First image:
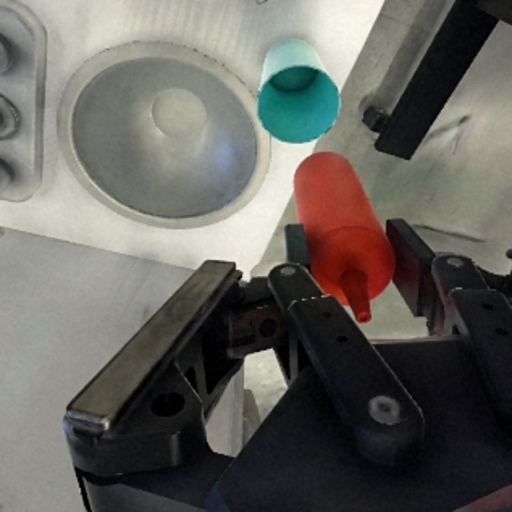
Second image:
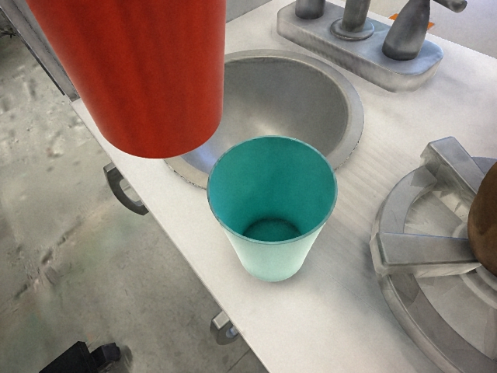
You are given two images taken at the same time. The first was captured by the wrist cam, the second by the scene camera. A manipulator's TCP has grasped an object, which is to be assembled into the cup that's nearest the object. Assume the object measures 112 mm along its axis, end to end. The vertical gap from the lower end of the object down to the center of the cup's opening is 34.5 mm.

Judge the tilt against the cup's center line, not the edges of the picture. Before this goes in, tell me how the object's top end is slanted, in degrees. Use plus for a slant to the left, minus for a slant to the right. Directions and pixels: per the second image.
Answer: -9°

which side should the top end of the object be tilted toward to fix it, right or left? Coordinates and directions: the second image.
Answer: left

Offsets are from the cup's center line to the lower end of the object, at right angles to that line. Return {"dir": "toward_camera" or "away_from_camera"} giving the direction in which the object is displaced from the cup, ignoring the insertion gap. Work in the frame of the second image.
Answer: {"dir": "away_from_camera"}

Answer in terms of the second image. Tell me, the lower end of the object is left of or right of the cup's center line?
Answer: left

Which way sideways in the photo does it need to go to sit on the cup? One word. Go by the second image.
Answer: right

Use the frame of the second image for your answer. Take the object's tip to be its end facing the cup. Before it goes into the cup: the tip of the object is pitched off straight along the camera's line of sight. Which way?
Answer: Away from the lens

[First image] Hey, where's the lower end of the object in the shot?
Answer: (323, 179)

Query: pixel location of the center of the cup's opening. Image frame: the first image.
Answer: (298, 106)

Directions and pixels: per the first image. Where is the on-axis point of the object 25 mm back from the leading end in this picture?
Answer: (329, 199)

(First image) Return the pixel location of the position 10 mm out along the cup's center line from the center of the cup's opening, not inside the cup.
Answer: (299, 114)

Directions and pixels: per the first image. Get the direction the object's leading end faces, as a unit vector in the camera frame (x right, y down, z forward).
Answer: [0.00, -0.45, 0.89]

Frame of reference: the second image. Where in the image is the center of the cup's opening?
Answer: (270, 182)

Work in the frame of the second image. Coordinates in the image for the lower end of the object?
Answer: (162, 111)

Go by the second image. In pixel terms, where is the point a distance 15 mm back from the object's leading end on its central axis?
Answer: (151, 66)

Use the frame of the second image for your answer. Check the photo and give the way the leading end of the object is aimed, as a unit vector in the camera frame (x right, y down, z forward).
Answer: [-0.10, 0.48, 0.87]

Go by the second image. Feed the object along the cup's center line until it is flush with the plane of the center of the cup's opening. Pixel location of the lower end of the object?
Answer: (191, 180)

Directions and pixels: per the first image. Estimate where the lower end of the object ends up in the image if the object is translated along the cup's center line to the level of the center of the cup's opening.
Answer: (317, 148)

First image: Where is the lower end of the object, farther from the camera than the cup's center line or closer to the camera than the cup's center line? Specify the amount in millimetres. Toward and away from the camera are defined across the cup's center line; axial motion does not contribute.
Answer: 30.0 mm farther

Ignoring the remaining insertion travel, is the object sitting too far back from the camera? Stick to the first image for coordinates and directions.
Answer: Yes.
